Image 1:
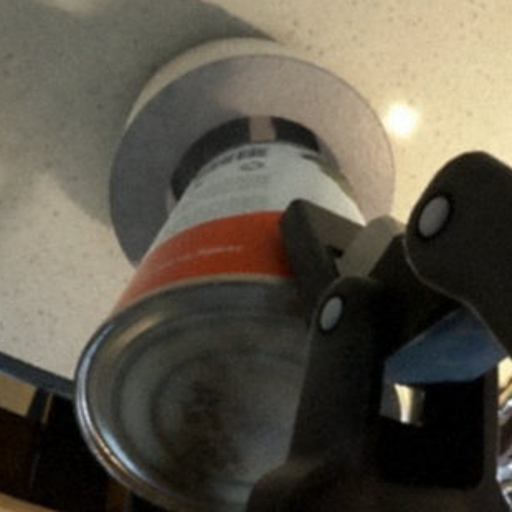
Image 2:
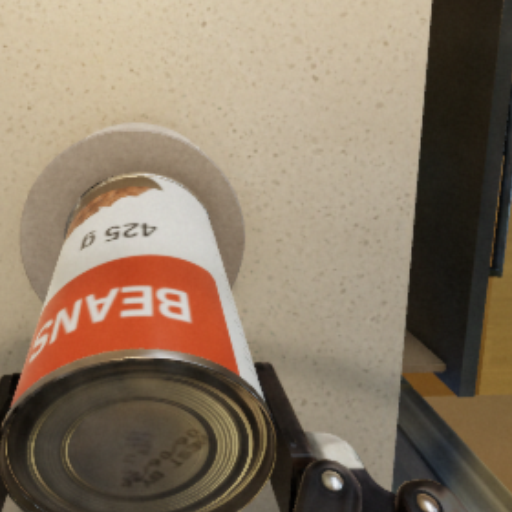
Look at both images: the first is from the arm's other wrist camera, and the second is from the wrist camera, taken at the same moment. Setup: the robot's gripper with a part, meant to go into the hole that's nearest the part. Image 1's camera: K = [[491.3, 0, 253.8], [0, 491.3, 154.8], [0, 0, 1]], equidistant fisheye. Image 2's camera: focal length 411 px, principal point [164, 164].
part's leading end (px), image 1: [269, 230]
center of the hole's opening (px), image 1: [257, 203]
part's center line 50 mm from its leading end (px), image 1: [263, 291]
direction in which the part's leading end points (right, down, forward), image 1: [0.06, -0.24, 0.97]
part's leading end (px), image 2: [140, 238]
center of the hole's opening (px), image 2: [133, 241]
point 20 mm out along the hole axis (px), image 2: [131, 254]
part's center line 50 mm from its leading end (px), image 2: [140, 304]
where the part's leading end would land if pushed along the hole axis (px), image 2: [141, 231]
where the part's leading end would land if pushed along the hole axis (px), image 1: [264, 217]
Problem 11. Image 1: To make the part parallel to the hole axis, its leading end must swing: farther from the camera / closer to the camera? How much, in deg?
closer, 9.2°
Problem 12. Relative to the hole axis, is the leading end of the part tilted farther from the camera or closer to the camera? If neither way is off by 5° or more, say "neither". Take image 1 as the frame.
farther
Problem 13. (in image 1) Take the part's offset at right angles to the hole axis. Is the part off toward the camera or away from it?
away
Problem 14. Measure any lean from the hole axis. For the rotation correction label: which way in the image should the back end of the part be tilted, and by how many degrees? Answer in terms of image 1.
Right, 9.5°
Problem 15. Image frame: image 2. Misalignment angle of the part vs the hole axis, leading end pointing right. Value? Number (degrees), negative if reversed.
-2.2
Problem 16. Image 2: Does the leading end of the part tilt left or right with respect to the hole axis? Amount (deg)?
left, 2.2°
